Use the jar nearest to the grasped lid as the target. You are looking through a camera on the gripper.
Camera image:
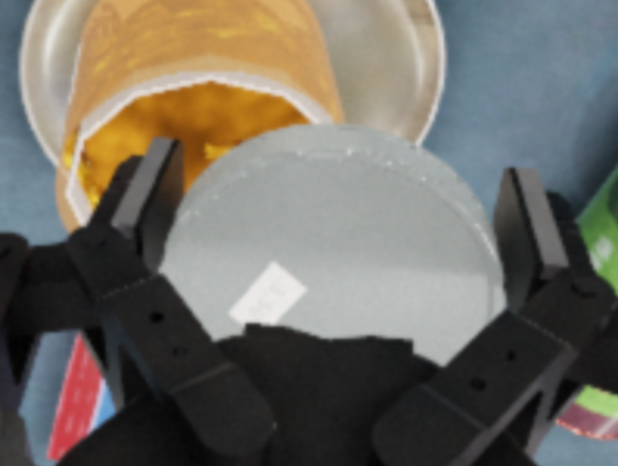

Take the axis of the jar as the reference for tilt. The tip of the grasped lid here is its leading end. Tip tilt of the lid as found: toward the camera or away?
As found, the tip is tilted 15° away from the camera.
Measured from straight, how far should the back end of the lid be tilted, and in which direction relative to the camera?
15°, away from the camera
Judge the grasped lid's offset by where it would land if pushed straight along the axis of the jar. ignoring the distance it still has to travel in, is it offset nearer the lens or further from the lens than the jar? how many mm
further from the lens, 9.3 mm
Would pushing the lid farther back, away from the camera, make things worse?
Yes
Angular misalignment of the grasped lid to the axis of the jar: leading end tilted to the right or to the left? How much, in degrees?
right, 9°
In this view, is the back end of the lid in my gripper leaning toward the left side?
Yes
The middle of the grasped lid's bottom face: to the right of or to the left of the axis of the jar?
right
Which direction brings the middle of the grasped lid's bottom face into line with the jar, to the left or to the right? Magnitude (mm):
left, 29.7 mm
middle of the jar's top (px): [208, 194]
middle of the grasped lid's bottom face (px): [329, 273]
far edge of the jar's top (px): [223, 287]
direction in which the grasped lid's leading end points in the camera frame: [0.12, -0.40, 0.91]
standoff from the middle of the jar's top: 25.0 mm
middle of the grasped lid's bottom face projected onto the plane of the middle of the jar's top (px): [317, 207]
